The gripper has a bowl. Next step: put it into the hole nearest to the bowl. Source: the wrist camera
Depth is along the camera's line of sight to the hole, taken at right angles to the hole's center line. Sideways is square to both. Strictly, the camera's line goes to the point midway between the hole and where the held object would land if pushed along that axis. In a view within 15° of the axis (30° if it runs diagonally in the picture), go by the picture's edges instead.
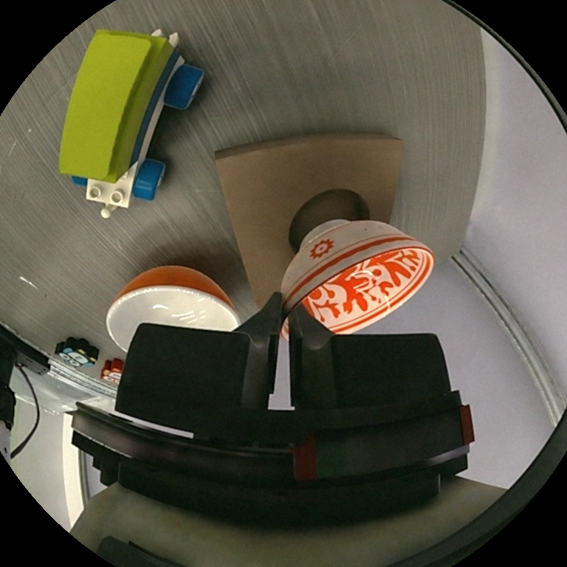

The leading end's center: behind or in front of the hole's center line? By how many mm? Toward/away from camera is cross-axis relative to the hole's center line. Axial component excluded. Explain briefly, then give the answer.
Leading end at [328, 243], hole at [331, 229]
Gap along the axis ≈ 5.5 mm
Pushed straight in, it lands at [326, 239]
Its miss has a component of 4.2 px away from the viewer
Scale that way ≈ 0.91 px/mm
Offset = 4.2 / 0.91 = 4.6 mm
So: behind, 4.6 mm

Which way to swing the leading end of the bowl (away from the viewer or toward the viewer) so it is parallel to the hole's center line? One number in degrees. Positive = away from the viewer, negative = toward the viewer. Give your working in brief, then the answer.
If it were straight, the bowl would be seen about 45° from end-on
It's seen about 54° from end-on
Its rear end leans 54 - 45 = 9° away from the viewer, so its leading end points toward the viewer
So: 9
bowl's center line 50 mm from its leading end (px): [357, 295]
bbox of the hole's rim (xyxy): [288, 188, 369, 263]
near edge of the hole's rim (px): [309, 199]
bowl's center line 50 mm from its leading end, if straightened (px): [358, 288]
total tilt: 10°
